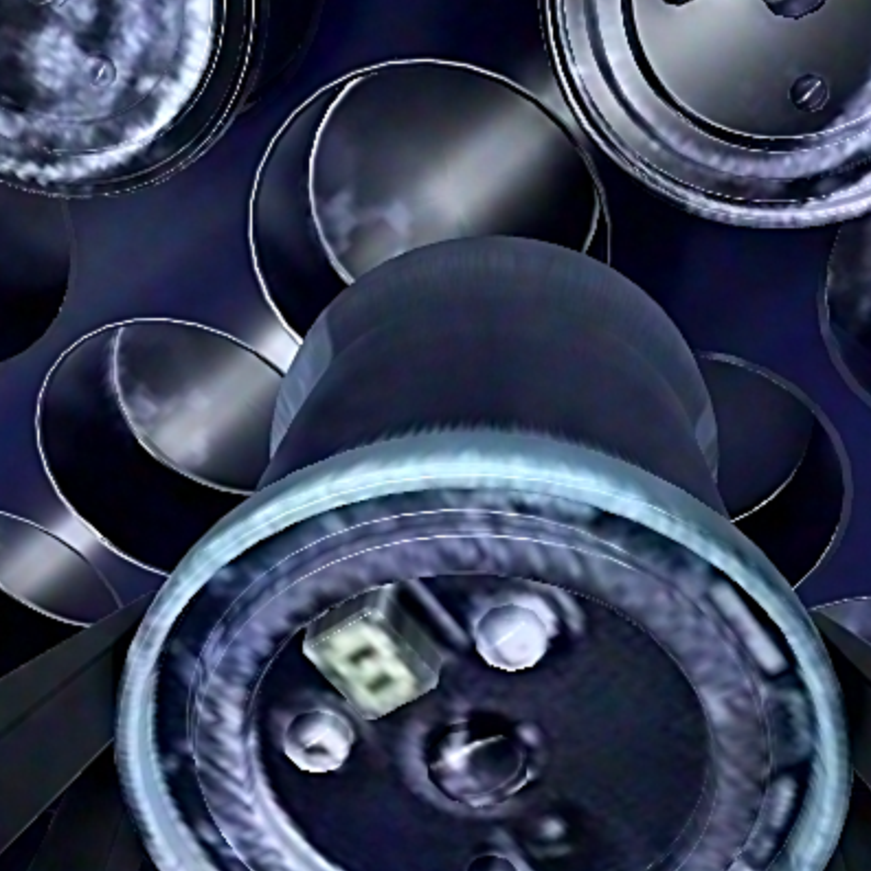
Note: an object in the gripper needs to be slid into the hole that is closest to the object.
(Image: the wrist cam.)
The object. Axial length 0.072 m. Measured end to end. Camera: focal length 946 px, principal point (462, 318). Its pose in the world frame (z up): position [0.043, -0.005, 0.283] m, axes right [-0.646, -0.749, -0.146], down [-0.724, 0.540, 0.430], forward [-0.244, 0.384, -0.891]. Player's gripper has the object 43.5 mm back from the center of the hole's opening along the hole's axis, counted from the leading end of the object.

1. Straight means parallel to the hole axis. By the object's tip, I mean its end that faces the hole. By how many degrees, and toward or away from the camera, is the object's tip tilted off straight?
6 degrees, away from the camera.

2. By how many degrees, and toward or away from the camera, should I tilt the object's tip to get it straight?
6 degrees, toward the camera.

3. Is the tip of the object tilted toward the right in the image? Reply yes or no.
no

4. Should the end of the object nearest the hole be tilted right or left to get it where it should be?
right

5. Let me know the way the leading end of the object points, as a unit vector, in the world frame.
[0.00, 0.12, -0.99]

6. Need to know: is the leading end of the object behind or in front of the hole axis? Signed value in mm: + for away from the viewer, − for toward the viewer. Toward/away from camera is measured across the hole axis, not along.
9

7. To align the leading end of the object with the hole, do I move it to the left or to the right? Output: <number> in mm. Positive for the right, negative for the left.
-23

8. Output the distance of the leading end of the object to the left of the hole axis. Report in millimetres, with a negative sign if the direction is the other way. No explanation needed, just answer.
-23

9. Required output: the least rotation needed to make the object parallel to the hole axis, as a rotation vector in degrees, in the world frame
[-7, 0, 0]

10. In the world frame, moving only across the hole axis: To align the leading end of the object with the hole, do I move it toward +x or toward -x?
+x

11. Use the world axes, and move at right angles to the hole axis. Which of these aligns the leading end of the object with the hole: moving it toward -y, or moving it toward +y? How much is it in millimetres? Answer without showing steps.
+y, 4 mm

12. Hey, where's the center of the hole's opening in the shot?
(426, 247)

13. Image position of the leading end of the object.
(493, 434)

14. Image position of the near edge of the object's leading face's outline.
(563, 243)

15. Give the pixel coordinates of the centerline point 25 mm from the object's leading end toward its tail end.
(489, 517)

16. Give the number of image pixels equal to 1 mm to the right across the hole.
4.9

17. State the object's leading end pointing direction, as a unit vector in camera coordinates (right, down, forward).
[0.05, -0.36, 0.93]

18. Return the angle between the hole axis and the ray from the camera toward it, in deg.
24 degrees

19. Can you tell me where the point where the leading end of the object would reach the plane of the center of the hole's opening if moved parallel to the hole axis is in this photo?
(517, 322)

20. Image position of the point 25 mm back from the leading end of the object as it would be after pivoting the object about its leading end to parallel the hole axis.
(473, 527)
